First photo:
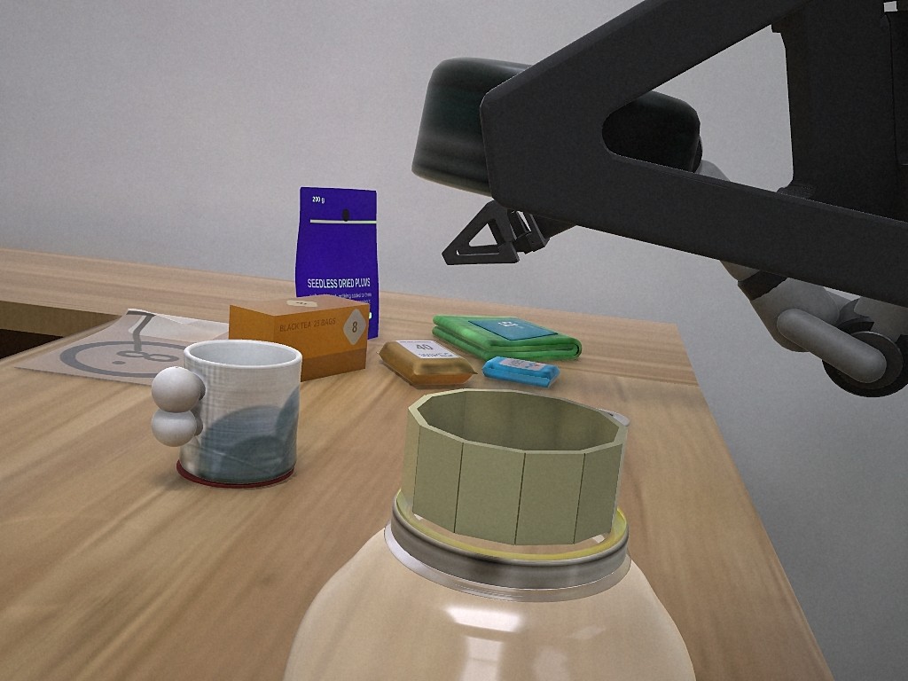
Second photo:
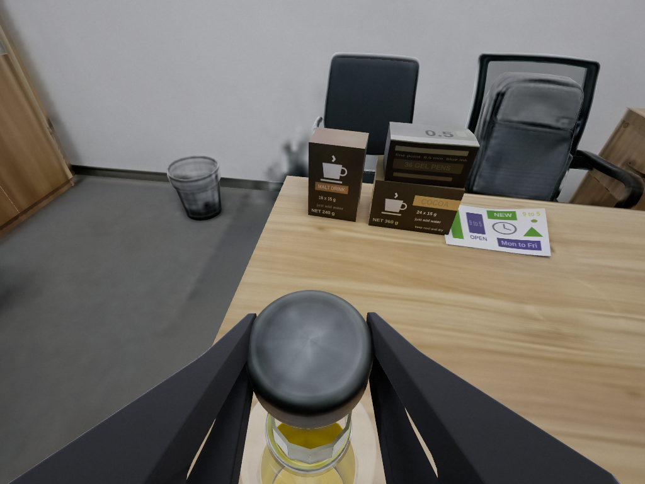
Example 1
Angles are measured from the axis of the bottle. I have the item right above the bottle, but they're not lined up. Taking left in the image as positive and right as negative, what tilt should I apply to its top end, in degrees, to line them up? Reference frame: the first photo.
6°
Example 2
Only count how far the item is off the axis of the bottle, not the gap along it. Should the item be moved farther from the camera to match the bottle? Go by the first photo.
Yes
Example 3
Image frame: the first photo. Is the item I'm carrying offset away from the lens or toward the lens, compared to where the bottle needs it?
It's offset toward the lens.
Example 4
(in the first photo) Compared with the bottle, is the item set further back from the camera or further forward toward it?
Further forward
